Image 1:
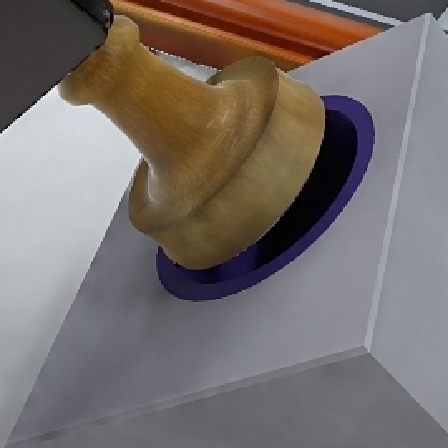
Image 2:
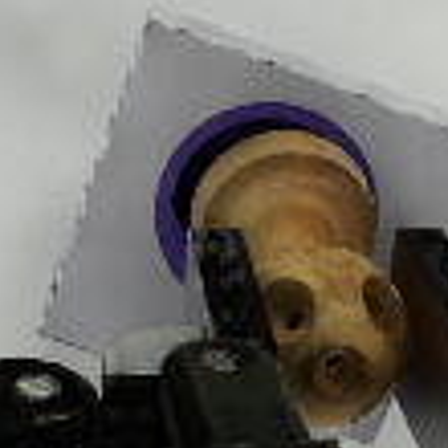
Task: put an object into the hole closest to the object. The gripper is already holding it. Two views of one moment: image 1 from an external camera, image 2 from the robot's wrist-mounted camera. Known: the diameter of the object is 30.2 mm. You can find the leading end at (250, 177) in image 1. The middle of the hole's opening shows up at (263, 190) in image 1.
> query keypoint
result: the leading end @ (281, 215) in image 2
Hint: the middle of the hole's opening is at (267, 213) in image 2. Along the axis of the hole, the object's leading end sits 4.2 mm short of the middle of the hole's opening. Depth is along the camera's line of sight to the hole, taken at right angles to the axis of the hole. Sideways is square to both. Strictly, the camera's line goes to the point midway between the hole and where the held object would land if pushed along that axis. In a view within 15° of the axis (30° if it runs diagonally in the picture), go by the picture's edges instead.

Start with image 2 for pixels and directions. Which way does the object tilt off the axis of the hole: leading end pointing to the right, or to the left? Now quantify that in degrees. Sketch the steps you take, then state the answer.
Leading end at (281, 215)
50 mm back along its center line: (332, 361)
If it were straight, that would be at (317, 308)
The difference has a component of 18.7 px to the right
At about 7.71 px/mm, that's 18.7 / 7.71 = 2.4 mm
Its rear end leans asin(2.4 / 50) = 3° that way, so its leading end points to the left
So: 3 deg left
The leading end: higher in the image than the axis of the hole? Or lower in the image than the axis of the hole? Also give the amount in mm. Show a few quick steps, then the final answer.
Leading end at (281, 215), hole at (267, 213)
Gap along the axis ≈ 4.2 mm
Pushed straight in, it lands at (278, 209)
Its miss has a component of 3.9 px toward the top of the picture
Scale that way ≈ 5.75 px/mm
Offset = 3.9 / 5.75 = 0.7 mm
So: 0.7 mm higher
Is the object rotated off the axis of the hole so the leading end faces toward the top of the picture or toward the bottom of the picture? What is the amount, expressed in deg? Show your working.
Leading end at (281, 215)
50 mm back along its center line: (332, 361)
If it were straight, that would be at (317, 308)
The difference has a component of 55.4 px toward the bottom of the picture
At about 7.37 px/mm, that's 55.4 / 7.37 = 7.5 mm
Its rear end leans asin(7.5 / 50) = 9° that way, so its leading end points toward the top of the picture
So: 9 deg up
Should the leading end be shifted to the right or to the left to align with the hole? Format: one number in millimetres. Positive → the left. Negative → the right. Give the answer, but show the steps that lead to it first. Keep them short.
Leading end at (281, 215), hole at (267, 213)
Gap along the axis ≈ 4.2 mm
Pushed straight in, it lands at (278, 209)
Its miss has a component of 11.7 px to the right
Scale that way ≈ 5.87 px/mm
Offset = 11.7 / 5.87 = 2.0 mm
So: 2.0
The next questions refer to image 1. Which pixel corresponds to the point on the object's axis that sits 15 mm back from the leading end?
(169, 116)
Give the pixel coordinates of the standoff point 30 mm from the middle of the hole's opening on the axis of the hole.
(124, 41)
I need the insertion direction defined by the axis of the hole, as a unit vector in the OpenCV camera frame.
[0.50, 0.69, 0.52]
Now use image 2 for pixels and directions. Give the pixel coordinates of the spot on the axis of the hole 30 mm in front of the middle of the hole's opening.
(284, 261)
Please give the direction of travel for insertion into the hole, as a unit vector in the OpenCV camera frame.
[0.06, -0.16, 0.98]
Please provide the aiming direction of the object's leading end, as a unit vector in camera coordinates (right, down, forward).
[0.01, -0.31, 0.95]
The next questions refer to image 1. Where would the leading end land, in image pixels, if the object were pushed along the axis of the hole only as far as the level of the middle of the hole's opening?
(267, 196)
